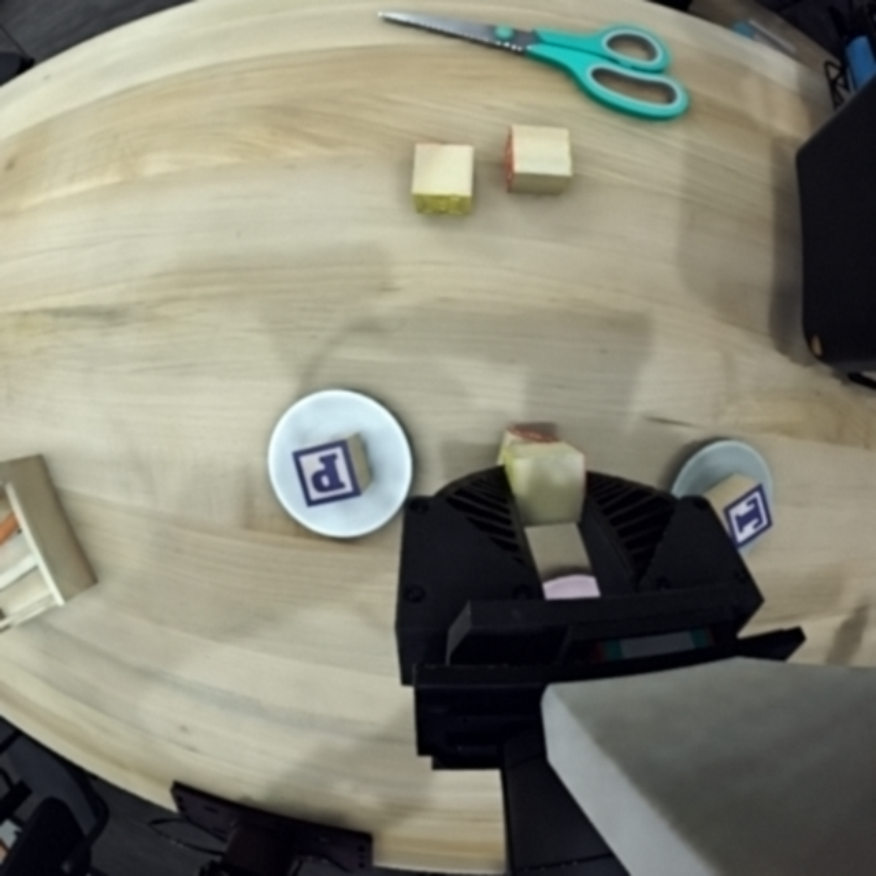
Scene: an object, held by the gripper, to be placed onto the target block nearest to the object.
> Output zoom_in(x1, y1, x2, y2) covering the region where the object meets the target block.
zoom_in(460, 420, 620, 580)
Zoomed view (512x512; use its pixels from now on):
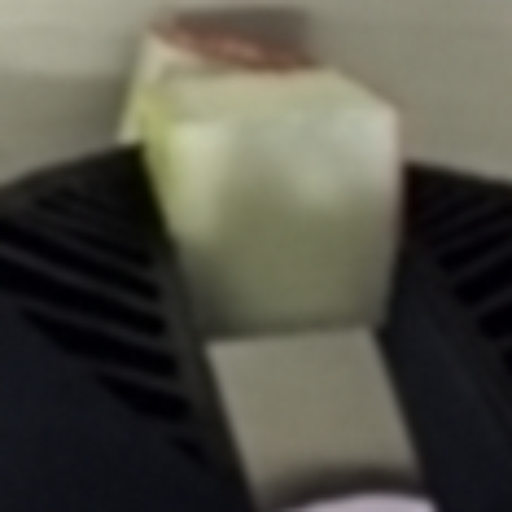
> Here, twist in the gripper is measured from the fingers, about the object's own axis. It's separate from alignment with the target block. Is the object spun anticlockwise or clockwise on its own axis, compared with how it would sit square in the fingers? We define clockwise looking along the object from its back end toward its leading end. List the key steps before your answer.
Across its leading end, its midline runs from (138, 181) to (340, 165)
Square in the fingers, that would run from (138, 172) to (340, 174)
So it's rolled about 5° anticlockwise
Final answer: Anticlockwise
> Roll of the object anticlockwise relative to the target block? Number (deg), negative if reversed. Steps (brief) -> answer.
Across its leading end, its midline runs from (138, 181) to (340, 165)
Matched to the target block, that would run from (141, 152) to (336, 193)
So it's rolled about 16° anticlockwise
Final answer: 16
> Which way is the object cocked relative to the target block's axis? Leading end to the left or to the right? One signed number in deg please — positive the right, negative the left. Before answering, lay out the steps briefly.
Leading end at (241, 173)
20 mm back along its center line: (273, 210)
If it were straight, that would be at (266, 204)
The difference has a component of 7.3 px to the right
At about 7.42 px/mm, that's 7.3 / 7.42 = 1.0 mm
Its back end leans asin(1.0 / 20) = 3° that way, so its leading end points to the left
Final answer: -3
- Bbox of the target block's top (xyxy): [118, 40, 352, 274]
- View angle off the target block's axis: 15°
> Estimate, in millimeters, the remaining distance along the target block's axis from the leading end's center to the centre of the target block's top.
Can't tell exactly when looking along the axis: roughly 5 to 28 mm. A look from the side would help.
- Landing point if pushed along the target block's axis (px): (231, 161)
